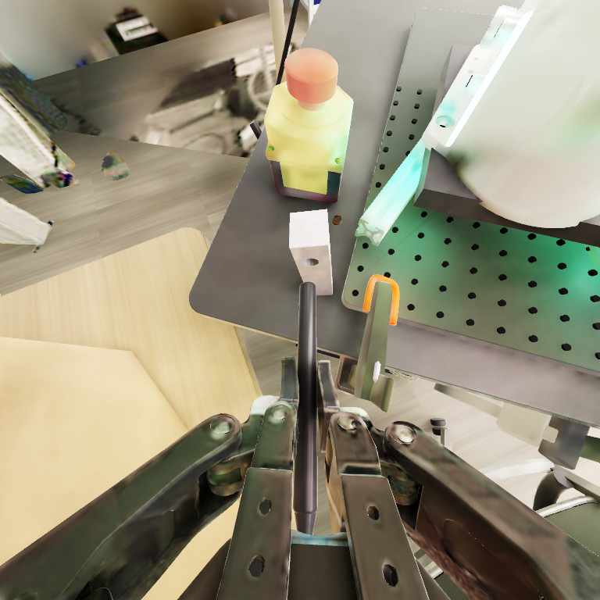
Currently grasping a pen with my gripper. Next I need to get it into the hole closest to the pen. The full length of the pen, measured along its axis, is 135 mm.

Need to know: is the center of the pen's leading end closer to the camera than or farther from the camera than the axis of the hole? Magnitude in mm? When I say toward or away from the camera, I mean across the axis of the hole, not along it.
farther, 2.5 mm
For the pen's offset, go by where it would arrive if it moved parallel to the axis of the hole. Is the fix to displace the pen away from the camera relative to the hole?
No
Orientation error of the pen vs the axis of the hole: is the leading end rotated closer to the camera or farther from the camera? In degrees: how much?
farther, 12 degrees
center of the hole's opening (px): [310, 262]
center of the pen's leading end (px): [307, 284]
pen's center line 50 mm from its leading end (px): [307, 357]
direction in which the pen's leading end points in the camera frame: [0.02, -0.87, 0.49]
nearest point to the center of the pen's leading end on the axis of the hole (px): [310, 283]
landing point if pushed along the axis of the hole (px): [307, 263]
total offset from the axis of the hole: 3.1 mm
